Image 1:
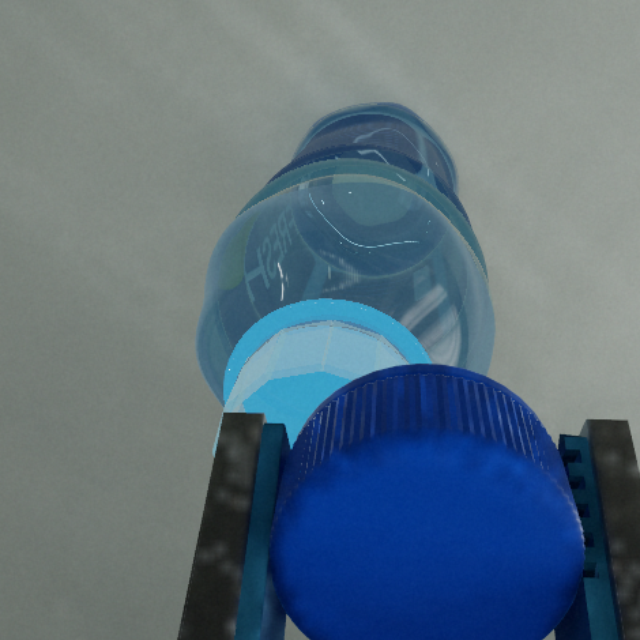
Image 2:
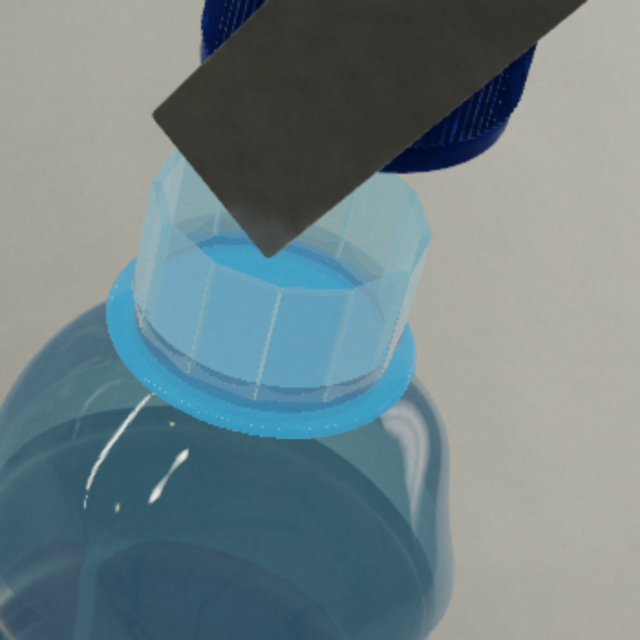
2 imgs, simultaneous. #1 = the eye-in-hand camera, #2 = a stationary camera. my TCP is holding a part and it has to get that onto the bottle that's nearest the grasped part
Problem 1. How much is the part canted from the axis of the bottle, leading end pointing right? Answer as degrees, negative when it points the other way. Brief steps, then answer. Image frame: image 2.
Leading end at [354, 82]
10 mm back along its center line: [371, 15]
If it were straight, that would be at [371, 15]
The difference has a component of 0.6 px right
At about 8.0 px/mm, that's 0.6 / 8.0 = 0.1 mm
Its rear end leans asin(0.1 / 10) = 1° that way, so its leading end points left
Answer: -1
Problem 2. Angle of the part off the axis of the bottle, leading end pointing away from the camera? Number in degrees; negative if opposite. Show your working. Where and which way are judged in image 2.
If it were straight, the part would be seen about 58° from end-on
It's seen about 59° from end-on
Its rear end leans 59 - 58 = 1° farther from the camera, so its leading end points closer to the camera
Answer: -1
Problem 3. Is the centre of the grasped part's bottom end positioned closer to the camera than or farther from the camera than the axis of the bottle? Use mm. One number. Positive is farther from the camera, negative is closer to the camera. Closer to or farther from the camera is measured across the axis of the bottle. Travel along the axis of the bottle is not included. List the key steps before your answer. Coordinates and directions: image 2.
Image 2: leading end at [354, 82], bottle at [292, 207]
Image 1: leading end at [422, 479], bottle at [319, 459]
Let g be the gap along the axis, d the offset away from image 2's camera, and s the offset to the right in image 2
s ≈ 3.7 mm
In image 2 it looks 17.3 mm out along the axis: 0.82 g + 0.57 d = 17.3
In image 1 it looks 0.1 mm out along the axis: 0.57 g - 0.46 d + 0.68 s = 0.1
Solving: g = 9.4 mm, d = 16.9 mm
Answer: 16.9
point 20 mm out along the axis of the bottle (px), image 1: [303, 539]
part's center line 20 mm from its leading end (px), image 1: [426, 572]
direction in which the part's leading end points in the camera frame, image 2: [-0.15, 0.71, 0.69]
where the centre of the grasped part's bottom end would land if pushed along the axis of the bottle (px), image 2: [338, 142]
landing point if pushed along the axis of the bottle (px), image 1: [421, 445]
